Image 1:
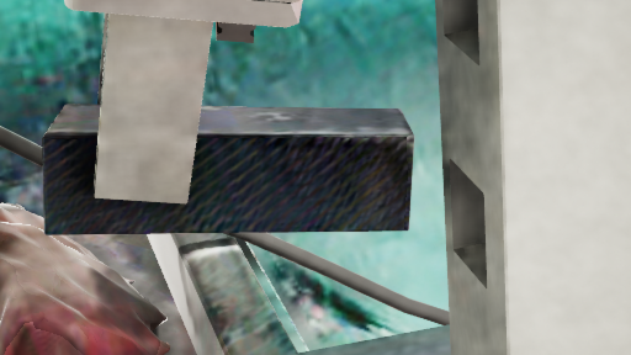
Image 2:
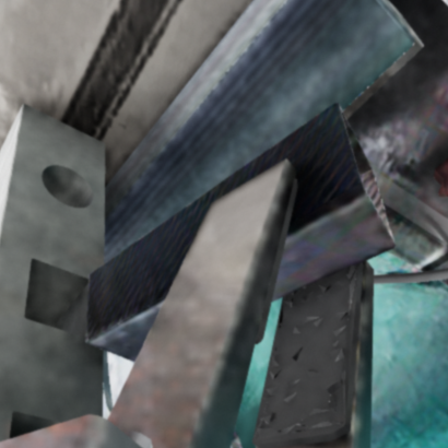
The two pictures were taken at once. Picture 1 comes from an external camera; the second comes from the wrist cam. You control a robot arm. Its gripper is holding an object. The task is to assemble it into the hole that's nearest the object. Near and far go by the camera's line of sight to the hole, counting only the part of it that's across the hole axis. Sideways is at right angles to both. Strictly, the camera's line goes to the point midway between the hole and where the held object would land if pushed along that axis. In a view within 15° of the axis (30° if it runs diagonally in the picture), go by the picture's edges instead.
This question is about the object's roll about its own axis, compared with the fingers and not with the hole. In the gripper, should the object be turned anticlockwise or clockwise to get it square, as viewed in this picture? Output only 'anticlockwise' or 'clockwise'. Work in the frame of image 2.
clockwise
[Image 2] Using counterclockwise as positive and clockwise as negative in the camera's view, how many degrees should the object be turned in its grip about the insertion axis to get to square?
-20.7°
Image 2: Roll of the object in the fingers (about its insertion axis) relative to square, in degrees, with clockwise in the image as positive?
-20.7°
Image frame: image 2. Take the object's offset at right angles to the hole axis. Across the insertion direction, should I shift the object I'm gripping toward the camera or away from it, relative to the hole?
I should shift it away from the camera.
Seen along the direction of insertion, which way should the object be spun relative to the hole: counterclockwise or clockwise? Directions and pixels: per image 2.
It should be spun clockwise.
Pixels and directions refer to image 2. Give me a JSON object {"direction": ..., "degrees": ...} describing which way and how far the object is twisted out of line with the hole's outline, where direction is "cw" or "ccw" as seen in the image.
{"direction": "ccw", "degrees": 3.1}
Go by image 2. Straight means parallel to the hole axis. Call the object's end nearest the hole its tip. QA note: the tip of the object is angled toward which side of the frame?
Left
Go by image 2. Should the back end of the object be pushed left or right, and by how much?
Left, 14.0°
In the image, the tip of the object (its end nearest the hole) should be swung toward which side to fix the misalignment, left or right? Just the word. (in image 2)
right
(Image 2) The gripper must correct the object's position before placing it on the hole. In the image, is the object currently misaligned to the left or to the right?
To the right
